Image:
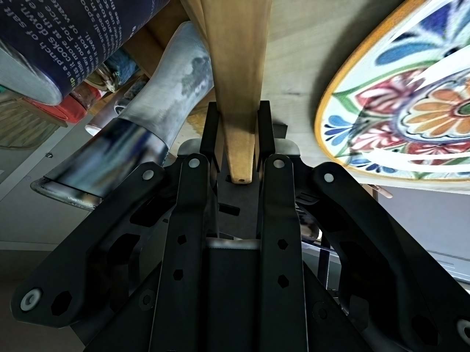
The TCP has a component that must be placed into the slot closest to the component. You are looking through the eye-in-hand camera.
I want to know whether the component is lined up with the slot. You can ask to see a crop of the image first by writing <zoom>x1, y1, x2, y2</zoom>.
<zoom>190, 120, 290, 220</zoom>
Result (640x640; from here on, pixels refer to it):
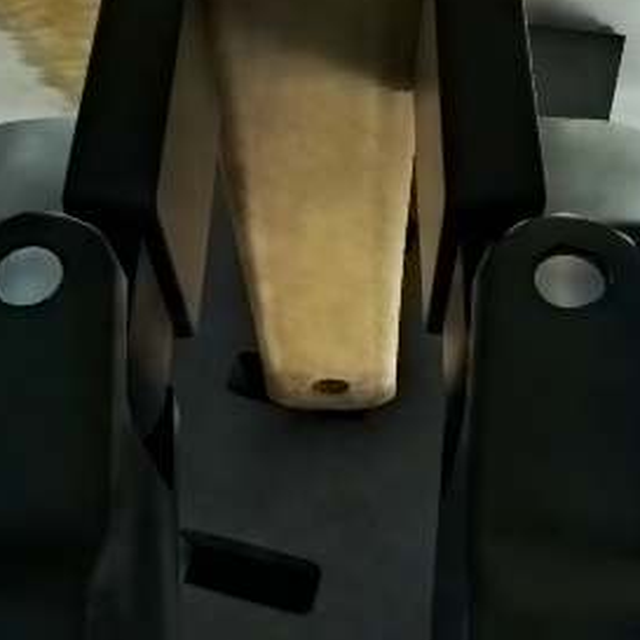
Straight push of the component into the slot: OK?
No. Swing the component's rear end 4 degrees to the left and 5 degrees away from the viewer, pivoting on its leading end. Turn it 16 degrees clockwise, as seen from its rear end. Shift the component 6 mm to the left and 6 mm away from the viewer. Then slide it straight in.
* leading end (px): (331, 397)
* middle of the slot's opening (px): (299, 385)
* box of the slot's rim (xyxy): [223, 348, 375, 423]
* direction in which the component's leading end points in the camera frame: [0.05, 0.37, 0.93]
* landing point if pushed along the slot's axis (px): (332, 401)
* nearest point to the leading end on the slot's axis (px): (297, 381)
